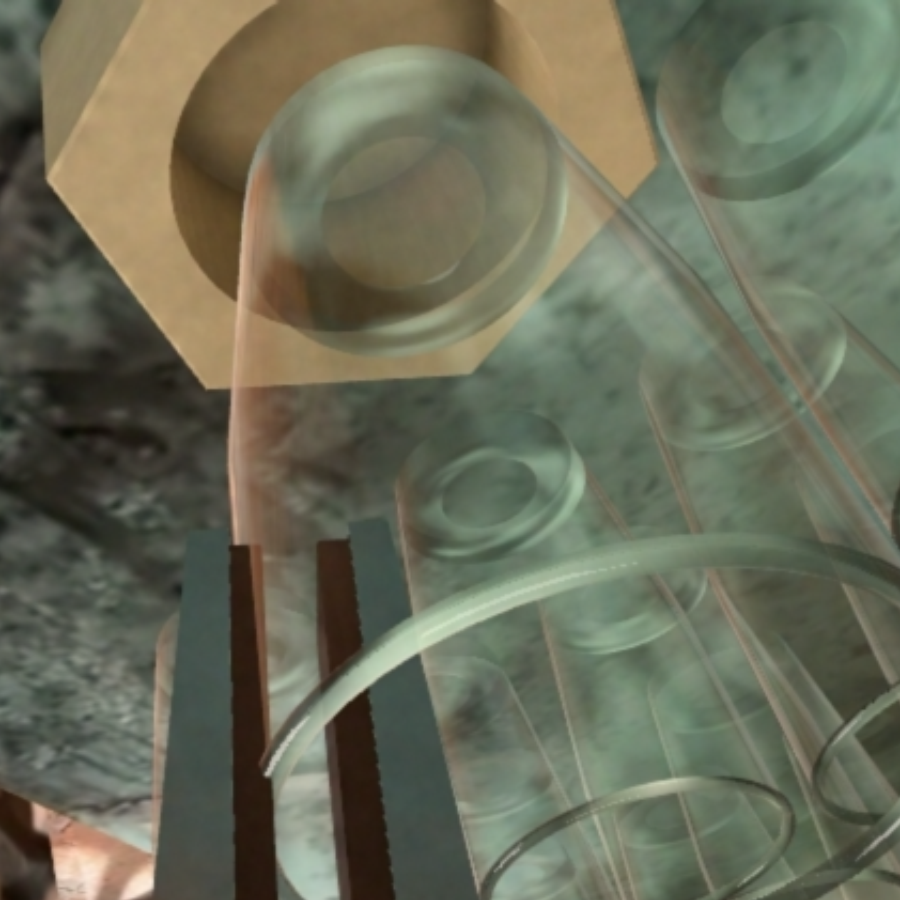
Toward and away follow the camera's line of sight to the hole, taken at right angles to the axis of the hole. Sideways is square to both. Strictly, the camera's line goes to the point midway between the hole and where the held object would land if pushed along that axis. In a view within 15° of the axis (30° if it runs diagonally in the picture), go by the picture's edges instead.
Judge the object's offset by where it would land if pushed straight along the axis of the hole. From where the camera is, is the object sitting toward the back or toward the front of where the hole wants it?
back

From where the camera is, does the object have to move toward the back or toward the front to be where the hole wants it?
front

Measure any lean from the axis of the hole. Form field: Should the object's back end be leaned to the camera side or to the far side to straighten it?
The back end should be leaned 4.7° to the far side.

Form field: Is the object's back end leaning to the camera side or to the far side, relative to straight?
The back end leans 4.7° to the camera side.

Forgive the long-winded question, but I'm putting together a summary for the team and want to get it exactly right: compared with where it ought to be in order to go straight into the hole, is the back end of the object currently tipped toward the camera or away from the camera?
Toward

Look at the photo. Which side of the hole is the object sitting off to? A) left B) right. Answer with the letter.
B
